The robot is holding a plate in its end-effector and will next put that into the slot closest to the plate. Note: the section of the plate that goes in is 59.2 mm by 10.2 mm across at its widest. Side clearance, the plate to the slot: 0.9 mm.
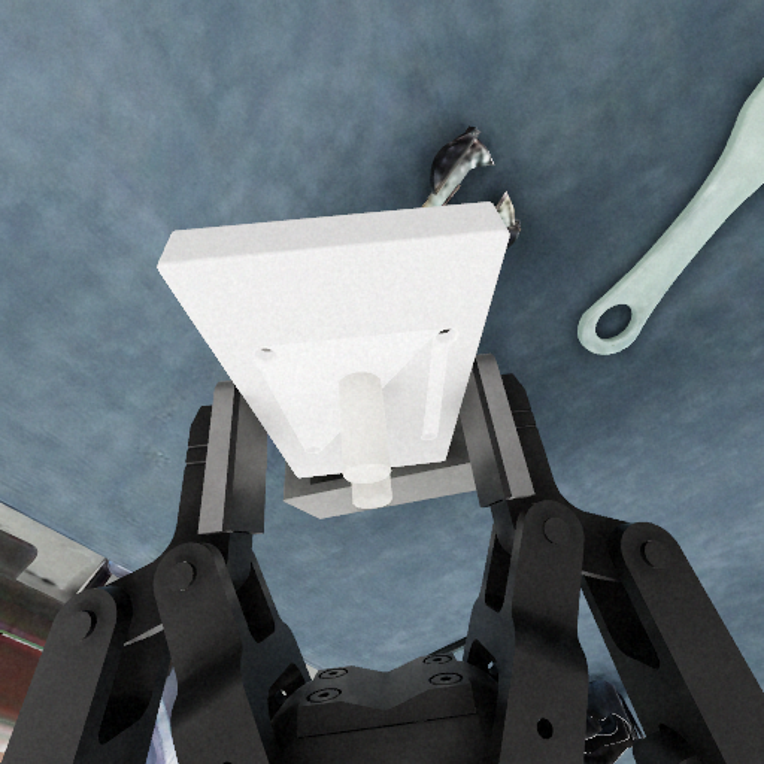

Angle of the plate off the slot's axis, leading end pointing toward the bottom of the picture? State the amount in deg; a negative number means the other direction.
2
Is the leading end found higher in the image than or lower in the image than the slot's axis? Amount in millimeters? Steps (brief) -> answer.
Leading end at (370, 457), slot at (375, 457)
Gap along the axis ≈ 7.5 mm
Pushed straight in, it lands at (376, 464)
Its miss has a component of 6.3 px toward the bottom of the picture
Scale that way ≈ 2.26 px/mm
Offset = 6.3 / 2.26 = 2.8 mm
So: Lower, 2.8 mm
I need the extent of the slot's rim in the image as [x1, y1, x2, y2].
[309, 430, 448, 484]
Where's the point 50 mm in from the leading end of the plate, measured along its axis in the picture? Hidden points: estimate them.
(359, 388)
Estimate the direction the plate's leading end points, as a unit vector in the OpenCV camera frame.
[0.04, 0.58, 0.81]
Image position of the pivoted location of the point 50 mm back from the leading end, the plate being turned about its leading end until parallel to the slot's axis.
(318, 397)
